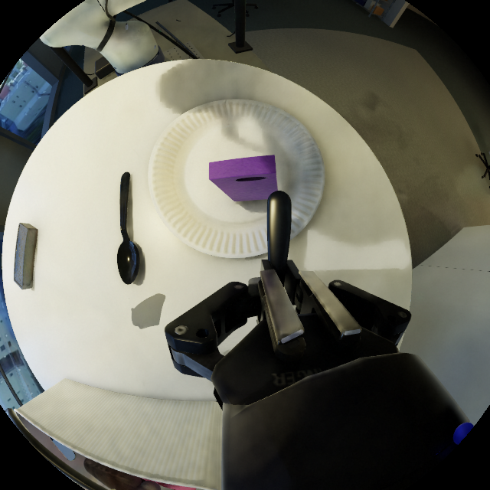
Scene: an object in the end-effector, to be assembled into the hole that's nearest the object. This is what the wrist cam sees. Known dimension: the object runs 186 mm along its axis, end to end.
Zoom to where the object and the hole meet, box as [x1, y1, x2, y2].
[210, 120, 350, 260]
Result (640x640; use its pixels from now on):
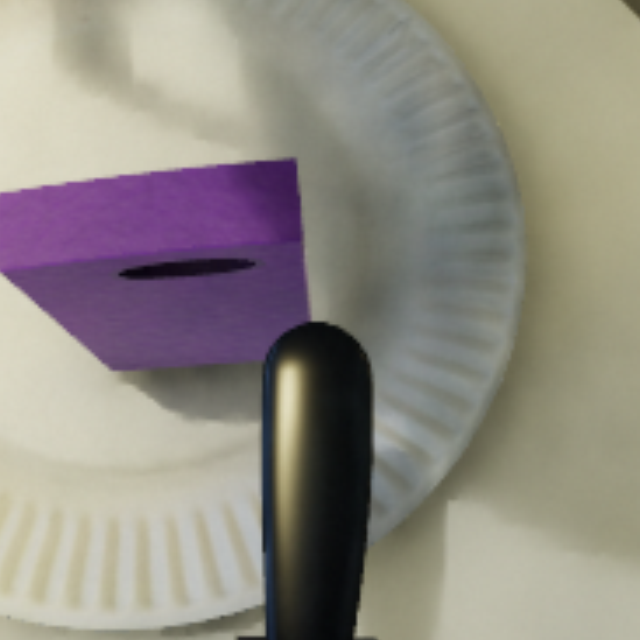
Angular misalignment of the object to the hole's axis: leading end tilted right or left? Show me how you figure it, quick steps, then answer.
Leading end at (316, 322)
50 mm back along its center line: (312, 598)
If it were straight, that would be at (331, 598)
The difference has a component of 18.7 px left
At about 5.59 px/mm, that's 18.7 / 5.59 = 3.3 mm
Its rear end leans asin(3.3 / 50) = 4° that way, so its leading end points right
So: right
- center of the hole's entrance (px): (186, 268)
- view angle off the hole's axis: 71 degrees
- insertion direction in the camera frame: [-0.04, -1.00, 0.01]
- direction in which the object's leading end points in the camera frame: [0.03, -1.00, -0.01]
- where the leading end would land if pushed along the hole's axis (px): (312, 266)
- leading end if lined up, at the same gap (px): (189, 325)
